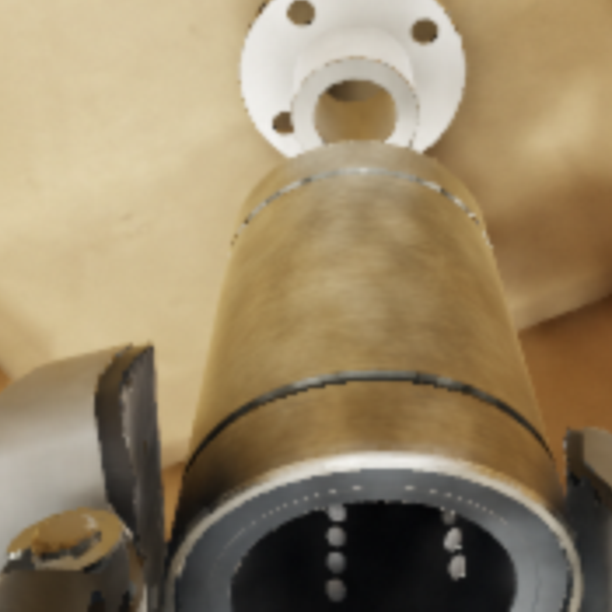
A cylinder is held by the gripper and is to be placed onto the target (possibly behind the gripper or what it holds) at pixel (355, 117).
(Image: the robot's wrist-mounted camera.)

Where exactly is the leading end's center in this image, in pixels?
[358, 249]
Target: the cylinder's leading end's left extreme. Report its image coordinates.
[232, 256]
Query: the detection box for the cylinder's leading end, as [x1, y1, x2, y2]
[232, 139, 485, 345]
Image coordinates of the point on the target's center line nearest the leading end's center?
[358, 174]
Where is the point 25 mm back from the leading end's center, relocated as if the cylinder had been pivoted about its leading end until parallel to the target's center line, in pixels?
[363, 338]
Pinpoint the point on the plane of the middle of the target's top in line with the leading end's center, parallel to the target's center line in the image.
[355, 186]
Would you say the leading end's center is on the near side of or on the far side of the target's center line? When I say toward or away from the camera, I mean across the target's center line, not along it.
Far side
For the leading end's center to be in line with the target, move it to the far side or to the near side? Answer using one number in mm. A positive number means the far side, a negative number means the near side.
-17.8
